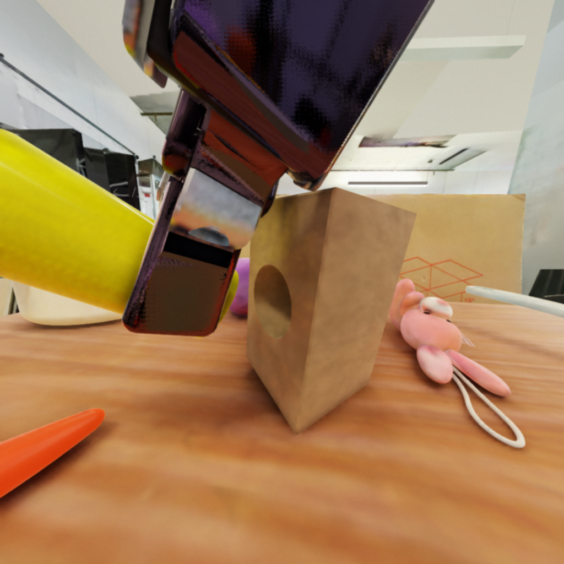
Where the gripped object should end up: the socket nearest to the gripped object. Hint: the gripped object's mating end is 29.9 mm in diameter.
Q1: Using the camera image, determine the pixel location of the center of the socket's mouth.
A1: [269, 301]

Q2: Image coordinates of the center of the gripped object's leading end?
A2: [216, 301]

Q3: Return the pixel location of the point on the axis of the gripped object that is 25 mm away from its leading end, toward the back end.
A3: [147, 269]

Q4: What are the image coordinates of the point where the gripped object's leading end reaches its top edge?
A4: [230, 271]

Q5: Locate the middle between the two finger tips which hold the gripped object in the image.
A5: [169, 312]

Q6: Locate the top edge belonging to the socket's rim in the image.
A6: [264, 265]

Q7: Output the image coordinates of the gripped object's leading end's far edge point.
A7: [204, 301]

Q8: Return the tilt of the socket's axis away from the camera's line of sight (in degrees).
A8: 61

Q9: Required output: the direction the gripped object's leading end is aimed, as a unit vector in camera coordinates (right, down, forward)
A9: [0.68, 0.48, 0.56]

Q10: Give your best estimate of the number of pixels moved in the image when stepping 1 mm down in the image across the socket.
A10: 2.4

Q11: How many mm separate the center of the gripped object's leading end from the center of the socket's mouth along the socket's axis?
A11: 19.5 mm

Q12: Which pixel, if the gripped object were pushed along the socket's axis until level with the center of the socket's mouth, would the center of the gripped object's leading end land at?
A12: [259, 295]

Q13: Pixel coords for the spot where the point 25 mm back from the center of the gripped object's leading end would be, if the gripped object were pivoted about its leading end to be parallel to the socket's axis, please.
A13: [136, 313]

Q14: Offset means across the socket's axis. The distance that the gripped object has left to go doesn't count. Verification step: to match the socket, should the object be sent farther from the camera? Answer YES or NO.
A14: NO

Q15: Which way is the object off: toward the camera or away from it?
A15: Away from the camera, 8.7 mm.

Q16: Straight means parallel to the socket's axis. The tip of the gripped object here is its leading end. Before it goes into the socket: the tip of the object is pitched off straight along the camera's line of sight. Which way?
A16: Away from the lens

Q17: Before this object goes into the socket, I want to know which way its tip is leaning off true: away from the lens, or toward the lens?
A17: Away from the lens

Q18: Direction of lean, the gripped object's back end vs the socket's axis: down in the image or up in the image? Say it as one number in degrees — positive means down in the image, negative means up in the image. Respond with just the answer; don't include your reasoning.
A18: -32

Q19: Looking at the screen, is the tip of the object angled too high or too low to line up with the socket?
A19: Too low
